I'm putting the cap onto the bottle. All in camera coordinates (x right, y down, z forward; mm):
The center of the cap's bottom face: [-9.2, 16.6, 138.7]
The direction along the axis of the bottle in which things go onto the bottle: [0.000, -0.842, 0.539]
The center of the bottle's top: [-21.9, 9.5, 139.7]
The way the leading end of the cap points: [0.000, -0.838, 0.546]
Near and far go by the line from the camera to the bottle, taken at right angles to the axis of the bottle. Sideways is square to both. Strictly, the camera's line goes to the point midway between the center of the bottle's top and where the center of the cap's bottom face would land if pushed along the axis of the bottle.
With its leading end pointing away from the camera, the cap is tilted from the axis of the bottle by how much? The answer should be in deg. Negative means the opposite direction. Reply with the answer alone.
0

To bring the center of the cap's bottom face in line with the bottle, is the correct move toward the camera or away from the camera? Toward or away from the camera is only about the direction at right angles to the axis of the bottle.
toward

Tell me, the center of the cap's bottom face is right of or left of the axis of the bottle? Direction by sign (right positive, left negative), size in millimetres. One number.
13.0
